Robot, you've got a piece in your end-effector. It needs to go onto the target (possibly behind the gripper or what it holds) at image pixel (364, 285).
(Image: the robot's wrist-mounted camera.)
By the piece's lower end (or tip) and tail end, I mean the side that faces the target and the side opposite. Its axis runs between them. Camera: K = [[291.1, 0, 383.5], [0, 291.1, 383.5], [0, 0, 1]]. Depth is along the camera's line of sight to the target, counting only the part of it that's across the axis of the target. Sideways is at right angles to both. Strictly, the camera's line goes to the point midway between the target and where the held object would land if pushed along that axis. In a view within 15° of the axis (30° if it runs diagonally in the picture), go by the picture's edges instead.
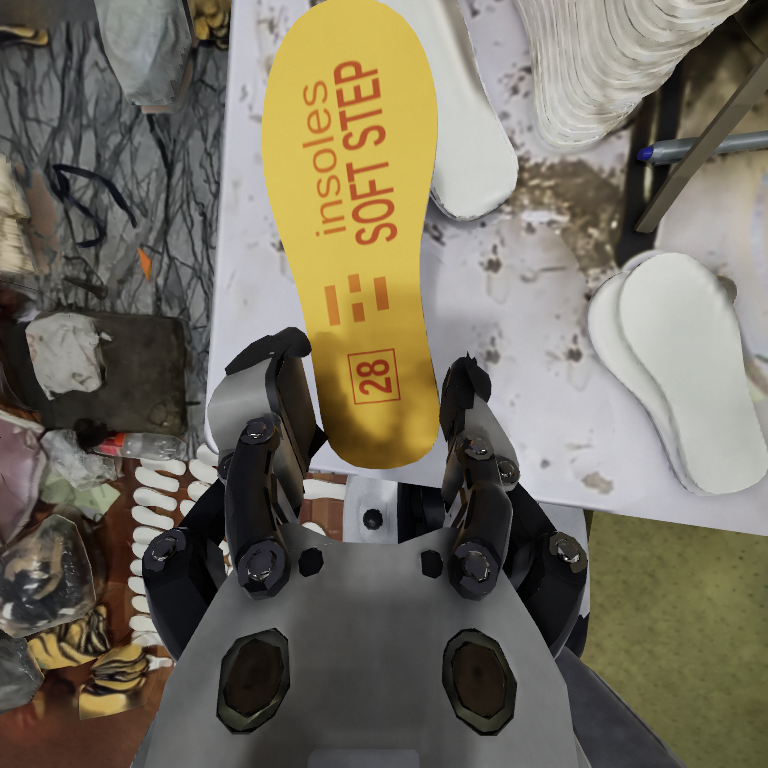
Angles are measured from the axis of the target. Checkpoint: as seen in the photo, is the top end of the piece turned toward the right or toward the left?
left
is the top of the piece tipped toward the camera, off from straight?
yes
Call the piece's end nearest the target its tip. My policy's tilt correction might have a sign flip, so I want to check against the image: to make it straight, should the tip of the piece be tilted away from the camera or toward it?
The tip should be tilted toward the camera.
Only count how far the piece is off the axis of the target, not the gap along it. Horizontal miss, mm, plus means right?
0.9 mm
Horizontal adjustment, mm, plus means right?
-0.9 mm
